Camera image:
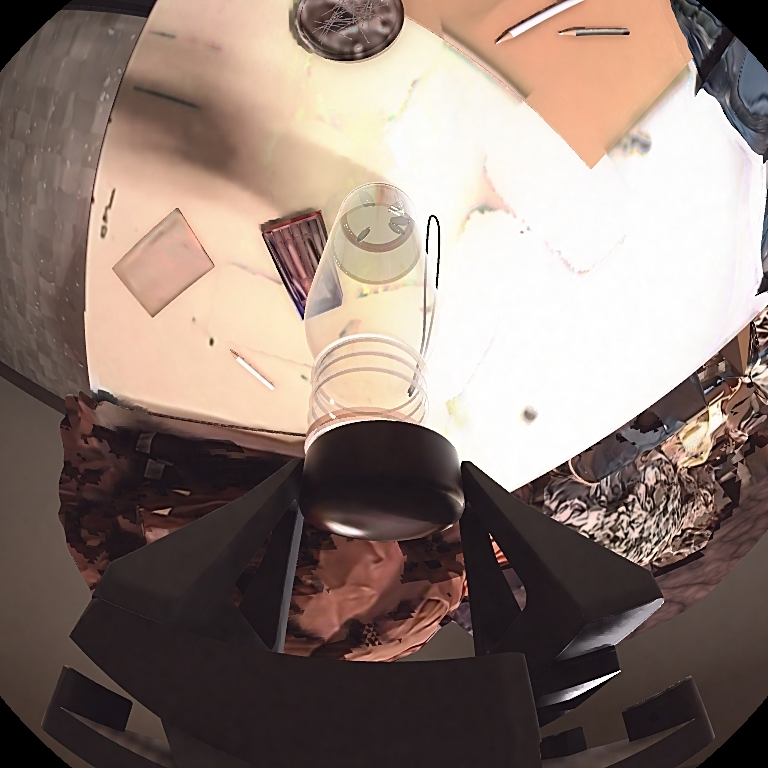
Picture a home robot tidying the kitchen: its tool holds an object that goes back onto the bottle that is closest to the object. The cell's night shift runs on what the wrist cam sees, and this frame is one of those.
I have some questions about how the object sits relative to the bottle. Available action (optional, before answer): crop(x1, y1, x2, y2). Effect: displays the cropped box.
crop(230, 310, 500, 580)
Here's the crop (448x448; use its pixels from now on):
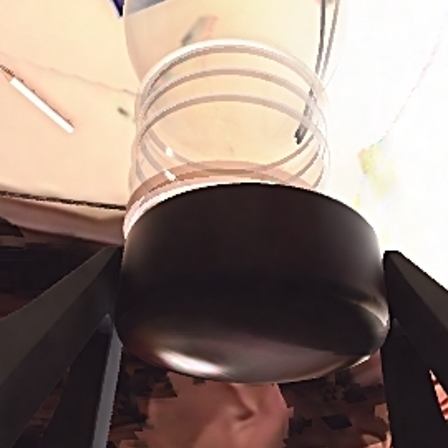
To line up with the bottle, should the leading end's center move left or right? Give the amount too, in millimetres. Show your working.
Leading end at [252, 257], bottle at [227, 242]
Gap along the axis ≈ 5.3 mm
Pushed straight on, it lands at [252, 236]
Its miss has a component of 25.2 px right
Scale that way ≈ 4.57 px/mm
Offset = 25.2 / 4.57 = 5.5 mm
Answer: left, 5.5 mm
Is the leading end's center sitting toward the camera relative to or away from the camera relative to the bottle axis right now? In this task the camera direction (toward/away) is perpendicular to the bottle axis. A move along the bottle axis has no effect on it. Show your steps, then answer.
Leading end at [252, 257], bottle at [227, 242]
Gap along the axis ≈ 5.3 mm
Pushed straight on, it lands at [252, 236]
Its miss has a component of 6.7 px toward the camera
Scale that way ≈ 2.39 px/mm
Offset = 6.7 / 2.39 = 2.8 mm
Answer: toward
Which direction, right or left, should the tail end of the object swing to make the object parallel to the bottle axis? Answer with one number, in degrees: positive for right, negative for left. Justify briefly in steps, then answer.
Leading end at [252, 257]
20 mm back along its center line: [251, 345]
If it were straight, that would be at [252, 345]
The difference has a component of 1.0 px left
At about 5.17 px/mm, that's 1.0 / 5.17 = 0.2 mm
Its tail end leans asin(0.2 / 20) = 1° that way, so its leading end points right
Answer: +1
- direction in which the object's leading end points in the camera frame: [0.01, -0.73, 0.69]
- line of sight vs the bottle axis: 59°
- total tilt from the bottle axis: 1°
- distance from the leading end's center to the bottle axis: 6.2 mm
